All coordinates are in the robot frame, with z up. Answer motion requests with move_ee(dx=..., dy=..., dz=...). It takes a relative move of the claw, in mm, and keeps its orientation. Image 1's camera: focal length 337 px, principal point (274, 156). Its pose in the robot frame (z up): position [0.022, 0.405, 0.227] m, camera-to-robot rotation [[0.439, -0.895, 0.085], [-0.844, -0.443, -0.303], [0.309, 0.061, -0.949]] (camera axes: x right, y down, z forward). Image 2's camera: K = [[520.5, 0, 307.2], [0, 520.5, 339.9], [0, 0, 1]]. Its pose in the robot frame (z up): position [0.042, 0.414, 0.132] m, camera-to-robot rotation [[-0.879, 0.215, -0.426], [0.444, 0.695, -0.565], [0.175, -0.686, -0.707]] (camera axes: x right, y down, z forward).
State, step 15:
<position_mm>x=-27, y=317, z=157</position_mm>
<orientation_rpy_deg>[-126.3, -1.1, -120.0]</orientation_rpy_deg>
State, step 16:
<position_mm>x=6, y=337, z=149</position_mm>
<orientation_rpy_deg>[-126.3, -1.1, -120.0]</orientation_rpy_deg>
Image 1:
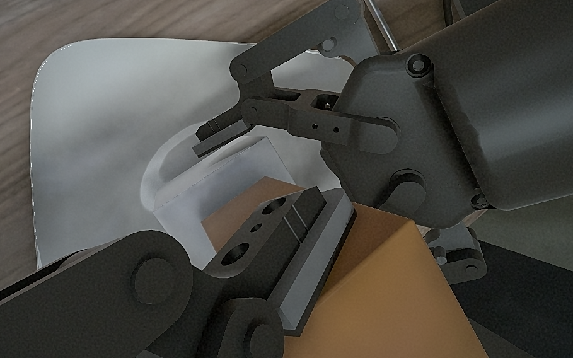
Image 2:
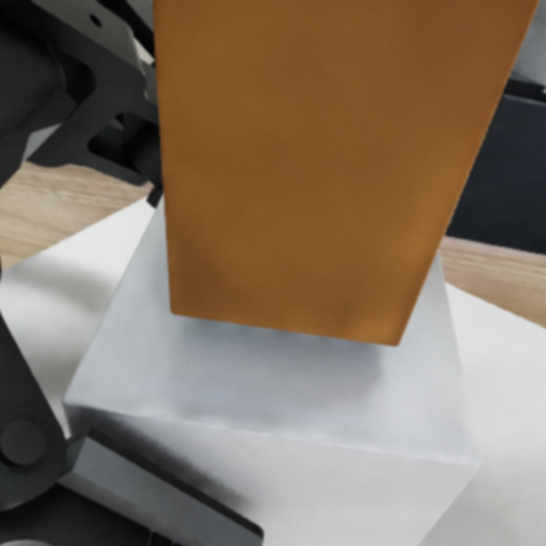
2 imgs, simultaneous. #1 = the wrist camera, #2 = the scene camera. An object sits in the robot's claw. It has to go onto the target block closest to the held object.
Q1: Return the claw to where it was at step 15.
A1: move_ee(dx=-33, dy=-20, dz=8)
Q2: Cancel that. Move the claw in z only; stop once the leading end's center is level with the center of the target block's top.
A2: move_ee(dx=0, dy=0, dz=-8)
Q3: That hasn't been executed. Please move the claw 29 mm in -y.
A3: move_ee(dx=0, dy=-29, dz=0)
